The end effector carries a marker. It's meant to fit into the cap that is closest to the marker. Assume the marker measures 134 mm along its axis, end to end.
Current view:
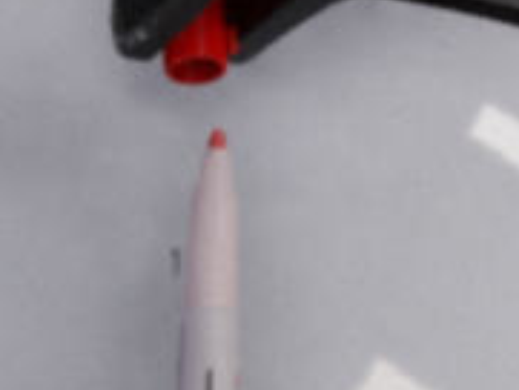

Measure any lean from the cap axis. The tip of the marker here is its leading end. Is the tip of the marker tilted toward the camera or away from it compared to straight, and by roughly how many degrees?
Toward the camera, 4°
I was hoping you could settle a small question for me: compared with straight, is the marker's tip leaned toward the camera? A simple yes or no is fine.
Yes
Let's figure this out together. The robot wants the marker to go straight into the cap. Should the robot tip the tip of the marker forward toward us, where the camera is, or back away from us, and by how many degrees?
Back away from us, 4 degrees.
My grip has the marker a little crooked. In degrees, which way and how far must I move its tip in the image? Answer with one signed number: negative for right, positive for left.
6°
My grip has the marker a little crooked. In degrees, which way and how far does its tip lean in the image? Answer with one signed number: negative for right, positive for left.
-6°
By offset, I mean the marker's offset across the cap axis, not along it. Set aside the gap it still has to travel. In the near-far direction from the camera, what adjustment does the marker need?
Move it nearer the camera.
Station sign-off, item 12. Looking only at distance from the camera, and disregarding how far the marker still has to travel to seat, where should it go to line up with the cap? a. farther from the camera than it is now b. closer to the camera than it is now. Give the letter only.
b
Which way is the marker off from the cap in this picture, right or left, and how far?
Right, 2.9 mm
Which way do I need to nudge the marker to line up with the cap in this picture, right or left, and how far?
Left, 2.9 mm
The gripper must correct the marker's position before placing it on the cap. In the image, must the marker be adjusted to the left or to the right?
To the left
